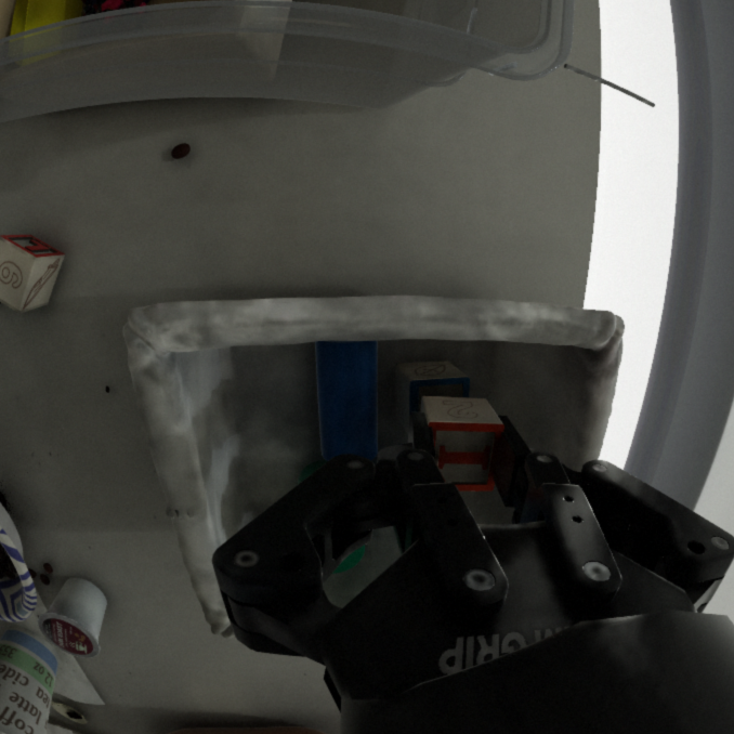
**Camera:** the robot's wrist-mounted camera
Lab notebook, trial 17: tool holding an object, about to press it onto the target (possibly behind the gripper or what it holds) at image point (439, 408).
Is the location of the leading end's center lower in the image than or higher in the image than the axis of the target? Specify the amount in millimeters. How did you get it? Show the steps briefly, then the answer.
Leading end at [451, 428], target at [439, 408]
Gap along the axis ≈ 14.1 mm
Pushed straight on, it lands at [441, 416]
Its miss has a component of 8.3 px down in the image
Scale that way ≈ 1.94 px/mm
Offset = 8.3 / 1.94 = 4.3 mm
Final answer: 4.3 mm lower

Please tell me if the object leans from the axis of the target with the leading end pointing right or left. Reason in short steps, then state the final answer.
Leading end at [451, 428]
20 mm back along its center line: [458, 448]
If it were straight, that would be at [468, 448]
The difference has a component of 9.4 px left
At about 2.3 px/mm, that's 9.4 / 2.3 = 4.1 mm
Its back end leans asin(4.1 / 20) = 12° that way, so its leading end points right
Final answer: Right

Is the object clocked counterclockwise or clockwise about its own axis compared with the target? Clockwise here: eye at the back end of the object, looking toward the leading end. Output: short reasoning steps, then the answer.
Across its leading end, its midline runs from [419, 427] to [482, 429]
Matched to the target, that would run from [419, 428] to [483, 427]
So it's rolled about 3° clockwise
Final answer: Clockwise
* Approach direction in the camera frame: [-0.25, -0.35, 0.90]
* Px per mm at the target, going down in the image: 2.0
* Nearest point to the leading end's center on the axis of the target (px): [449, 419]
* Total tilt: 12°
